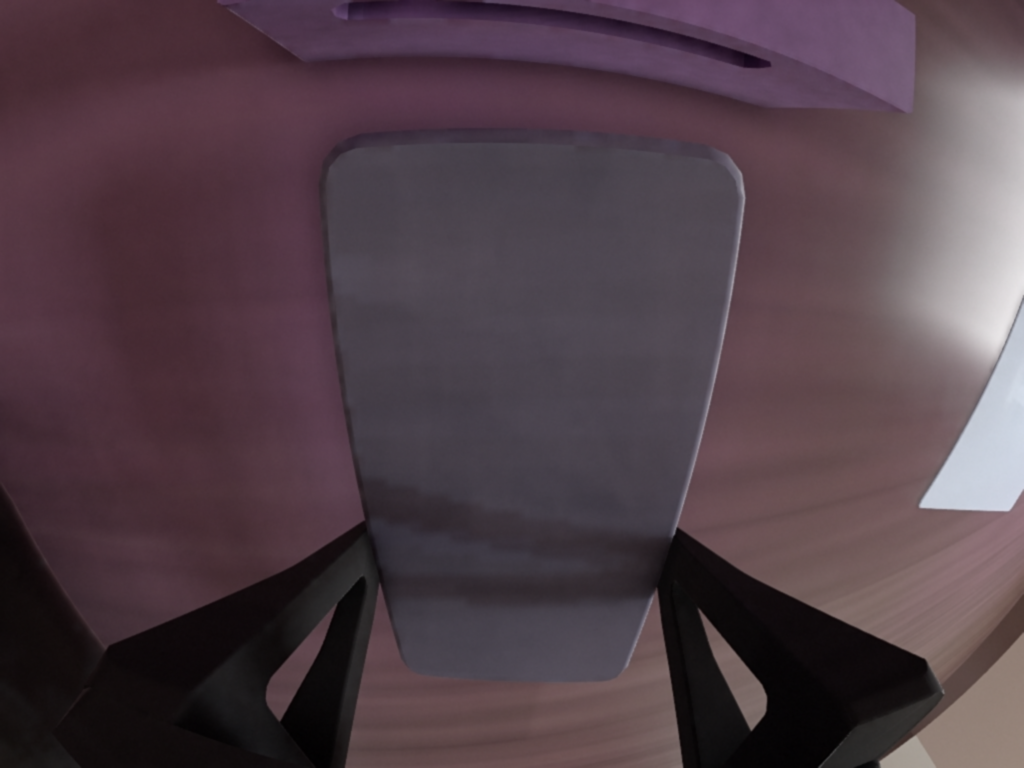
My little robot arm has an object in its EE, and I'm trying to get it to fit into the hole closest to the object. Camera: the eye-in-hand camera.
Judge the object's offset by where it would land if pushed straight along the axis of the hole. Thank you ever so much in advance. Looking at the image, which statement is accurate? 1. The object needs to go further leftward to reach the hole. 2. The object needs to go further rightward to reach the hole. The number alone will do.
2
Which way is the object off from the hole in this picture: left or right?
left
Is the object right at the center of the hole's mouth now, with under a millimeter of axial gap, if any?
No
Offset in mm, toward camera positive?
-1 mm
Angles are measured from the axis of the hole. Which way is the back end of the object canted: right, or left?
It's canted right.
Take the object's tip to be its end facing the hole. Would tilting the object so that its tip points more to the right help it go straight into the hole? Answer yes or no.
yes
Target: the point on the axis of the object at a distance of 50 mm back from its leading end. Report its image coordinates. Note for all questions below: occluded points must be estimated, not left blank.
[525, 405]
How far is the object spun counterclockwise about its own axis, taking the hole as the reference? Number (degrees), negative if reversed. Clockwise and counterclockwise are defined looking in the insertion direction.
12
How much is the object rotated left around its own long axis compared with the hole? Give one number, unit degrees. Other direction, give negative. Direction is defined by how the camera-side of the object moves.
12
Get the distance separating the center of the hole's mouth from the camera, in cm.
8.2 cm
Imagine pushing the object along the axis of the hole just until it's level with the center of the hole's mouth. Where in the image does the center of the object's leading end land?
[540, 21]
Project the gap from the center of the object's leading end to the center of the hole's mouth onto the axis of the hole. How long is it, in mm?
19 mm
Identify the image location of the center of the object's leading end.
[534, 129]
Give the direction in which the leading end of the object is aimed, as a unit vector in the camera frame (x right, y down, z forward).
[0.02, -0.89, -0.45]
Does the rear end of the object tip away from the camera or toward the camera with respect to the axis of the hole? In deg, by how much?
0°
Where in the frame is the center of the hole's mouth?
[574, 21]
